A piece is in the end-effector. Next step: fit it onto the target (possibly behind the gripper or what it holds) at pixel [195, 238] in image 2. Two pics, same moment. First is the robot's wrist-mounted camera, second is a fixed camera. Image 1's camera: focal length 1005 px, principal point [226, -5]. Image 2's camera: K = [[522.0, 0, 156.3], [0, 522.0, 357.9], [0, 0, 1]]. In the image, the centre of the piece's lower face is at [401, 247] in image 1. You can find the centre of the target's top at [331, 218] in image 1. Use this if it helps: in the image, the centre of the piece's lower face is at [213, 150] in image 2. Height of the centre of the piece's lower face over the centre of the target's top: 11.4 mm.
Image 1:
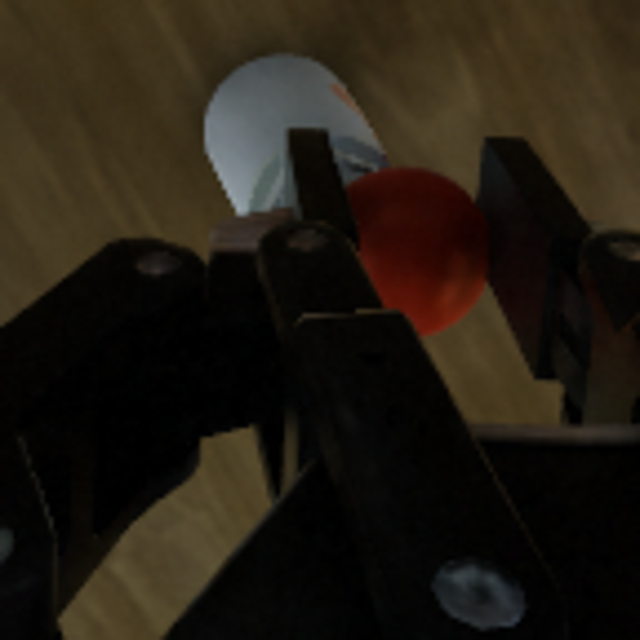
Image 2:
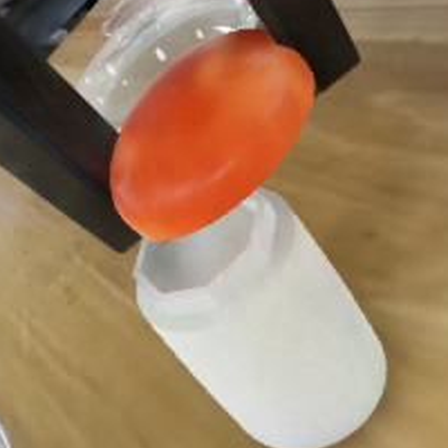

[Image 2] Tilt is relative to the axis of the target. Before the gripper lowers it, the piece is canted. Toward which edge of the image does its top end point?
Left
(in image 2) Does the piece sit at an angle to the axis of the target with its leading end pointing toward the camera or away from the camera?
Toward
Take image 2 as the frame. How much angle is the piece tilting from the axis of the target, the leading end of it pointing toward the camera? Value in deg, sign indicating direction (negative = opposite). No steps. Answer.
+6
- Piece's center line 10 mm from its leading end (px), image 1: [412, 271]
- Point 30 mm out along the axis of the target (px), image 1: [380, 303]
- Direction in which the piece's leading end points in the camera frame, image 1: [-0.01, -0.14, 0.99]
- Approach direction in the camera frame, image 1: [-0.14, -0.22, 0.97]
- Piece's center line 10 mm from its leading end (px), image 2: [164, 92]
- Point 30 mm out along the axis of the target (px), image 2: [67, 73]
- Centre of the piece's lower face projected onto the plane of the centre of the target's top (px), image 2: [249, 208]
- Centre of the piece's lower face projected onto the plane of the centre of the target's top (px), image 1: [381, 218]
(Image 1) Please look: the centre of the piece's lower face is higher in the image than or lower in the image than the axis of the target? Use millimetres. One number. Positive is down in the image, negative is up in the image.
+1
